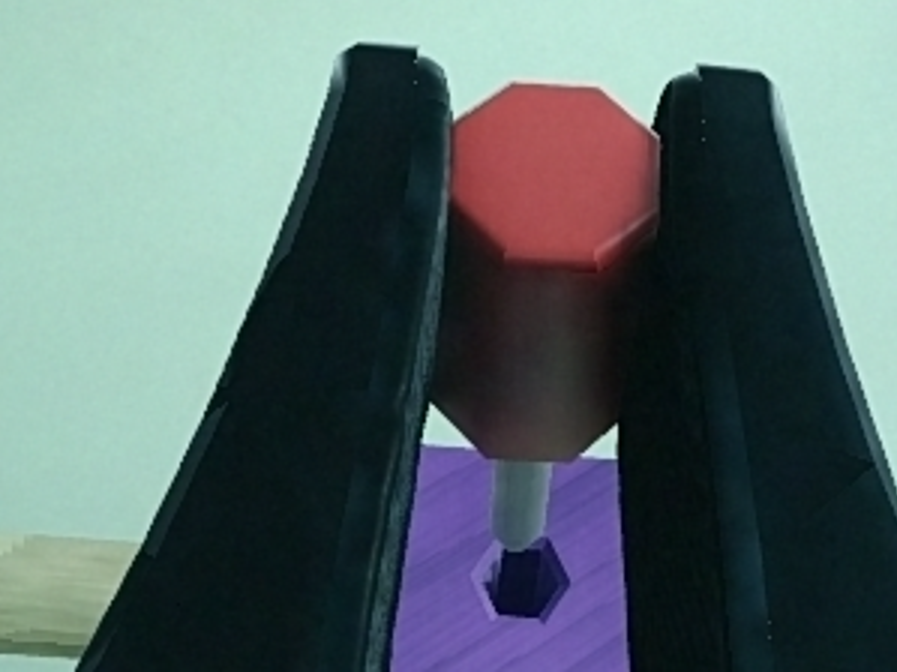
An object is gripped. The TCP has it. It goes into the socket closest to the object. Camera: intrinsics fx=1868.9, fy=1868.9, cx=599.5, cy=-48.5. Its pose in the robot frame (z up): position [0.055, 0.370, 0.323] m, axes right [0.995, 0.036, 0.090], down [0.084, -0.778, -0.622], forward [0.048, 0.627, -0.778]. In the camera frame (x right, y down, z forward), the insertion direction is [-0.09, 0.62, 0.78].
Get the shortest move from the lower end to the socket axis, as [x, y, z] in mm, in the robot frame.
[1.0, 1.7, 0.0]
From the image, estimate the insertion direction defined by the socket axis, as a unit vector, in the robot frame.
[0.00, 0.00, -1.00]
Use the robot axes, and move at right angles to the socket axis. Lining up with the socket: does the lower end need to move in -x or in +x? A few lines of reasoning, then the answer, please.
Move right ≈ 0.9 mm, along [1.00, -0.08, 0.00]
Move away from the camera ≈ 1.8 mm, along [0.08, 1.00, 0.00]
x: 0.9 × 1.0 + 1.8 × 0.08 = 1.0 mm
=> +x
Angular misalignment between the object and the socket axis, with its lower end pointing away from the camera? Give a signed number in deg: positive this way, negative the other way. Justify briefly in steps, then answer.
If it were straight, the object would be seen about 21° from end-on
It's seen about 25° from end-on
Its rear end leans 25 - 21 = 4° away from the camera, so its lower end points towards the camera
=> -4
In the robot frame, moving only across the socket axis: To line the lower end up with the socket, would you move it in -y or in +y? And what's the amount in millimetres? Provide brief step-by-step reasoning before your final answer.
Move right ≈ 0.9 mm, along [1.00, -0.08, 0.00]
Move away from the camera ≈ 1.8 mm, along [0.08, 1.00, 0.00]
y: 0.9 × -0.08 + 1.8 × 1.0 = 1.7 mm
=> +y, 1.7 mm
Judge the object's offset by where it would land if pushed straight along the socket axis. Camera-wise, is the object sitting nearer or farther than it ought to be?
nearer
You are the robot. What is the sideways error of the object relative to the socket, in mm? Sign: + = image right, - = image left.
-0.9 mm
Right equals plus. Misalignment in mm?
-0.9 mm
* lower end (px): [515, 539]
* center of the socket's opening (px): [520, 578]
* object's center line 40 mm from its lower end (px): [545, 242]
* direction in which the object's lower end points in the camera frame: [-0.08, 0.67, 0.73]
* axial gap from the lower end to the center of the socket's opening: 12.5 mm
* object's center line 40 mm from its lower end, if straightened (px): [552, 282]
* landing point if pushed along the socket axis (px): [506, 598]
